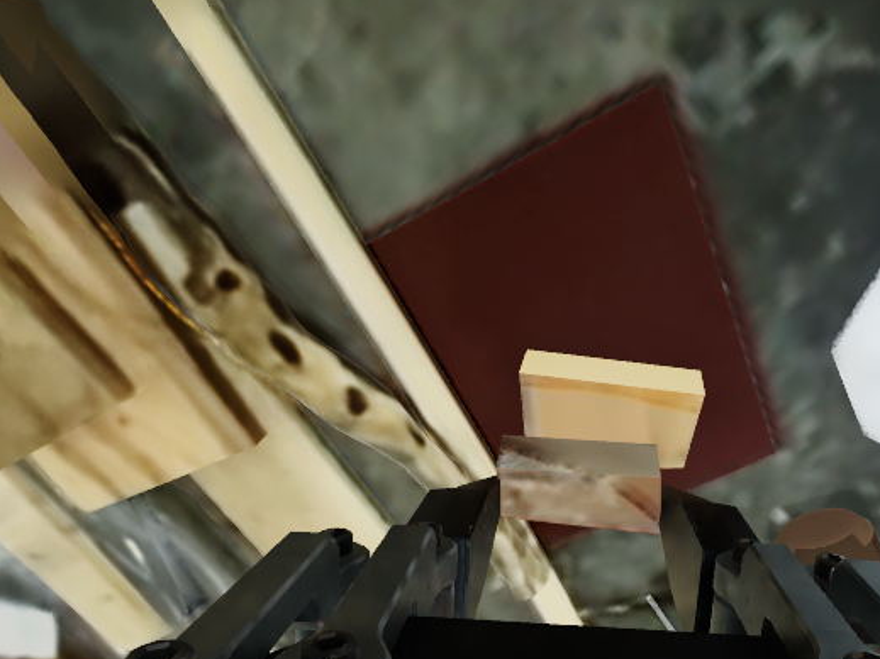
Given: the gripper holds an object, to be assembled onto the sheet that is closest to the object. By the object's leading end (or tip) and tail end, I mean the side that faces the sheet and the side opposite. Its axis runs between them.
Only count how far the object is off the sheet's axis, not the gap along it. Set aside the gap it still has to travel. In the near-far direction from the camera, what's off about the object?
It's too far from the camera.

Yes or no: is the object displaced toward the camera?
No

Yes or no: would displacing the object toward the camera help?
Yes

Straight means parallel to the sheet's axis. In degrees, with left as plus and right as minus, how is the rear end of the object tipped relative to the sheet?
-4°

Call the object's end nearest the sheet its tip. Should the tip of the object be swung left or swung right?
It should be swung right.

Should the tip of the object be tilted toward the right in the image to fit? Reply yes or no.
yes

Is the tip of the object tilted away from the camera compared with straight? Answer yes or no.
no

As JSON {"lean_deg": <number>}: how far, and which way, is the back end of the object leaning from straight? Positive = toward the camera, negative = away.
{"lean_deg": -6}

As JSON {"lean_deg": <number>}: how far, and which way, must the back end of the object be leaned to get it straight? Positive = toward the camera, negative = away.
{"lean_deg": 6}
